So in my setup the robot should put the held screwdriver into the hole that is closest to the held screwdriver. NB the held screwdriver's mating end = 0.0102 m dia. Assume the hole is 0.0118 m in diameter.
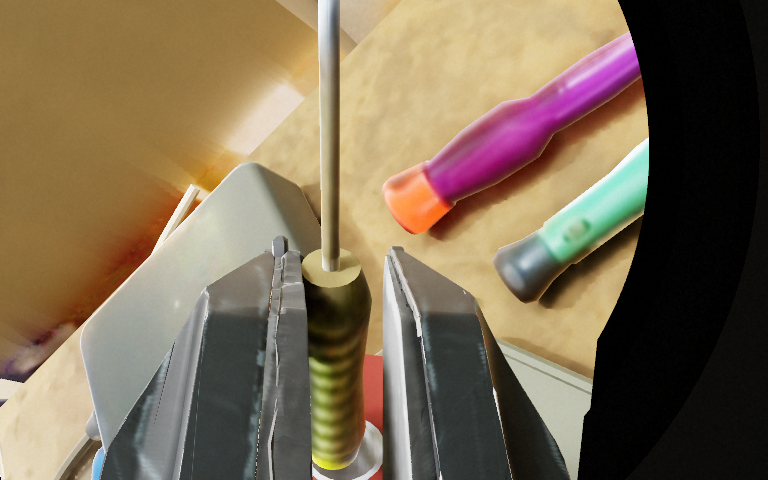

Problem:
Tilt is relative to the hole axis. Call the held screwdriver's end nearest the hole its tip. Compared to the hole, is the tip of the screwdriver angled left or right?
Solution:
Left.

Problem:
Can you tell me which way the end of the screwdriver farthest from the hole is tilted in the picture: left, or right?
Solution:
Right

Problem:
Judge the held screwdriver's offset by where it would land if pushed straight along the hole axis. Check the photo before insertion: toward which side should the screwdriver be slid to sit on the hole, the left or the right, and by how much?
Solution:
The right, 1.7 mm

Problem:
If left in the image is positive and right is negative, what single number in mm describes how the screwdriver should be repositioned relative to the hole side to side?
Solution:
-1.7 mm
